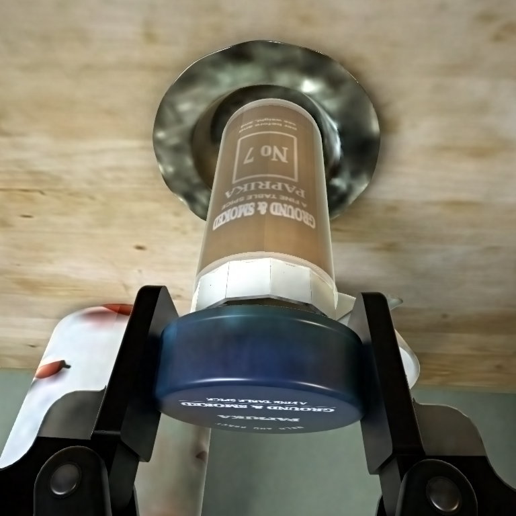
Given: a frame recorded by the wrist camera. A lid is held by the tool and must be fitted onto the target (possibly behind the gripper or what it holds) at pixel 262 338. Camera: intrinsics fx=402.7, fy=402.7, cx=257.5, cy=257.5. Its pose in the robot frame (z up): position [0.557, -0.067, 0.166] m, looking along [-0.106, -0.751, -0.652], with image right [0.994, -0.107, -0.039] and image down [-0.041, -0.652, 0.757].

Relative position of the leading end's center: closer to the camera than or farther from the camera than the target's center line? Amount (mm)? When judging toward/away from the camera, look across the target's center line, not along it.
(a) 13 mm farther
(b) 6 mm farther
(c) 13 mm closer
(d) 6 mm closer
c
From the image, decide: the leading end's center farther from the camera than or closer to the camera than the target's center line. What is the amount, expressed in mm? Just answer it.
Closer, 13 mm
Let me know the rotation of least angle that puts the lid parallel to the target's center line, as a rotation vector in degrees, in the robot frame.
[-7, 1, 0]
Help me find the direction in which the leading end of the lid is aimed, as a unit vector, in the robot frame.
[0.02, 0.12, -0.99]
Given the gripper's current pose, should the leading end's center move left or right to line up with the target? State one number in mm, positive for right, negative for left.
0
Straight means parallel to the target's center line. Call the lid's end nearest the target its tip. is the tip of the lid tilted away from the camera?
no
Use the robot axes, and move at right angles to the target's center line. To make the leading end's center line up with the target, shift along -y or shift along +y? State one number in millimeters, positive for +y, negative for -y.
-13
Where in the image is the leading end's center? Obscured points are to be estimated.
x=260, y=349
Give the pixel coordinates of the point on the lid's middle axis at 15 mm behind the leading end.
x=258, y=409
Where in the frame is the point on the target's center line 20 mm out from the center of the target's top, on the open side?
x=260, y=404
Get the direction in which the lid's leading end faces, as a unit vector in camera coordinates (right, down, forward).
[0.05, -0.83, 0.55]
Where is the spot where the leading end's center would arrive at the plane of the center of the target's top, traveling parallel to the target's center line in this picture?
x=262, y=315
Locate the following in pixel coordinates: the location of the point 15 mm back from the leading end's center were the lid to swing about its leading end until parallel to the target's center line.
x=258, y=407
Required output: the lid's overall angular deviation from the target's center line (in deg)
7°
